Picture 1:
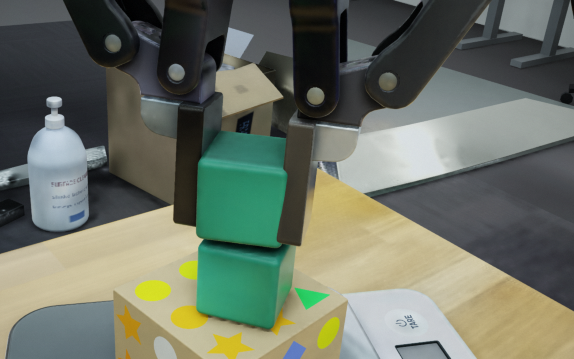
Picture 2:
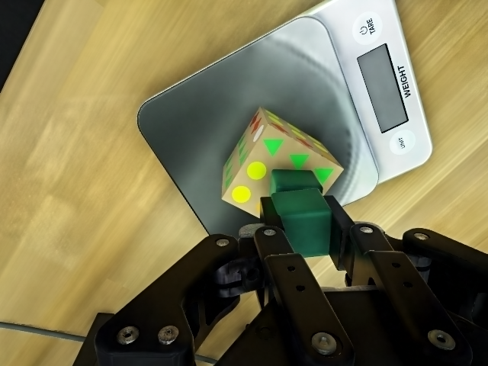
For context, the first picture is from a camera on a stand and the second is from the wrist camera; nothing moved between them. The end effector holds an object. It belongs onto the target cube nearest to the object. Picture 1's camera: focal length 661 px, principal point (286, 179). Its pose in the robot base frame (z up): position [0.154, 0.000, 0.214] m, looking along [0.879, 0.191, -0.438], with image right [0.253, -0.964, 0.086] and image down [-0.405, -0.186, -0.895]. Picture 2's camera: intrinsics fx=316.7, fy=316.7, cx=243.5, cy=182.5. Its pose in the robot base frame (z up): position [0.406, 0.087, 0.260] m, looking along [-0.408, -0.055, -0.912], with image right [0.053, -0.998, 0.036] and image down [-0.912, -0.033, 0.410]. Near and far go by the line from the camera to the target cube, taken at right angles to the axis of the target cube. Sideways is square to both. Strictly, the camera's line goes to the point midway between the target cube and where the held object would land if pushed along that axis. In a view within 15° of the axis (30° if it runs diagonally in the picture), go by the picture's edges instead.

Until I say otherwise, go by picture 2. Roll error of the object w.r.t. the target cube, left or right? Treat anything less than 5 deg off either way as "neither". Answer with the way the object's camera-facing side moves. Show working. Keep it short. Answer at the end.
Across its leading end, its midline runs from (271, 213) to (318, 208)
Matched to the target cube, that would run from (271, 209) to (318, 211)
So it's rolled about 9° left
=> left
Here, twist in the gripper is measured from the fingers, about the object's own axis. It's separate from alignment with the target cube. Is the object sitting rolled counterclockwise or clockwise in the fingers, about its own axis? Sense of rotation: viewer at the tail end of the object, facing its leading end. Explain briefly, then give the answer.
Across its leading end, its midline runs from (271, 213) to (318, 208)
Square in the fingers, that would run from (271, 211) to (318, 210)
So it's rolled about 5° counterclockwise
=> counterclockwise
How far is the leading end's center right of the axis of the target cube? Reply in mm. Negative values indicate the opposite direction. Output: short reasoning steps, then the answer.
Leading end at (295, 210), target cube at (297, 207)
Gap along the axis ≈ 2.9 mm
Pushed straight on, it lands at (294, 208)
Its miss has a component of 3.4 px left
Scale that way ≈ 1.83 px/mm
Offset = 3.4 / 1.83 = 1.9 mm
=> -1.9
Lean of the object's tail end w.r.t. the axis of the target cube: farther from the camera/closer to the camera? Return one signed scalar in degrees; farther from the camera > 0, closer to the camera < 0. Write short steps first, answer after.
If it were straight, the object would be seen about 31° from end-on
It's seen about 31° from end-on
Its tail end leans 31 - 31 = 0°
=> 0
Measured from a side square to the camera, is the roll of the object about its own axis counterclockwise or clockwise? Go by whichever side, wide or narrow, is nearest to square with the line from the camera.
clockwise
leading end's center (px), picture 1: (244, 224)
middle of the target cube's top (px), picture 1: (250, 233)
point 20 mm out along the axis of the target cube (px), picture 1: (254, 175)
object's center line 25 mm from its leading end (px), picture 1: (249, 150)
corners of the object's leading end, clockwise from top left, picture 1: (212, 200), (289, 210), (281, 251), (194, 240)
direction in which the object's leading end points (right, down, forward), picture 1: [-0.09, 0.90, 0.43]
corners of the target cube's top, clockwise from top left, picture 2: (277, 185), (324, 187), (317, 227), (272, 226)
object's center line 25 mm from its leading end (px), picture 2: (305, 236)
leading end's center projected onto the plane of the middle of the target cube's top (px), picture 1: (244, 232)
